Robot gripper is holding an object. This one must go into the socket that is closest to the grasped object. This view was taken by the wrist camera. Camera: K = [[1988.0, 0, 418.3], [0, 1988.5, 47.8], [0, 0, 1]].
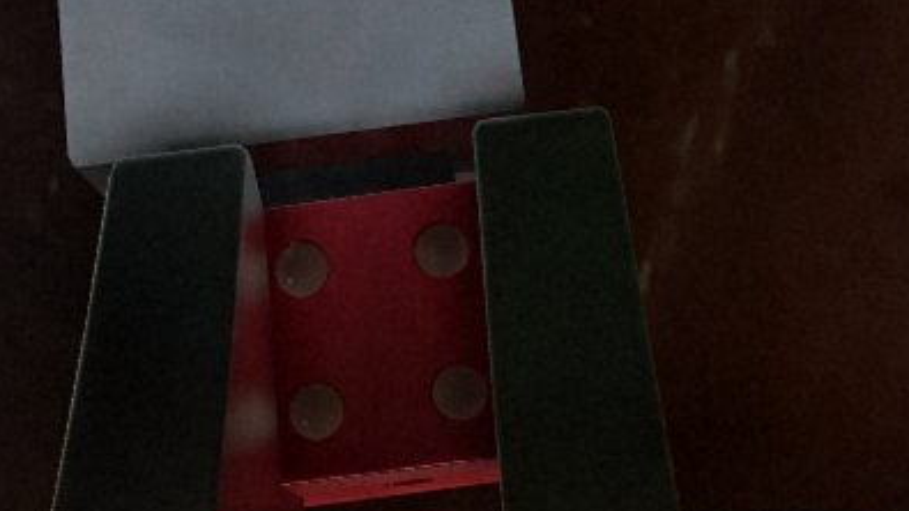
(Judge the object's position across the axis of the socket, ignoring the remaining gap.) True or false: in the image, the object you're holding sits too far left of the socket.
False
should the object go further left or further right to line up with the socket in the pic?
further left
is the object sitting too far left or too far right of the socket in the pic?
too far right
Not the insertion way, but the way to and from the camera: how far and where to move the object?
9.3 mm farther from the camera
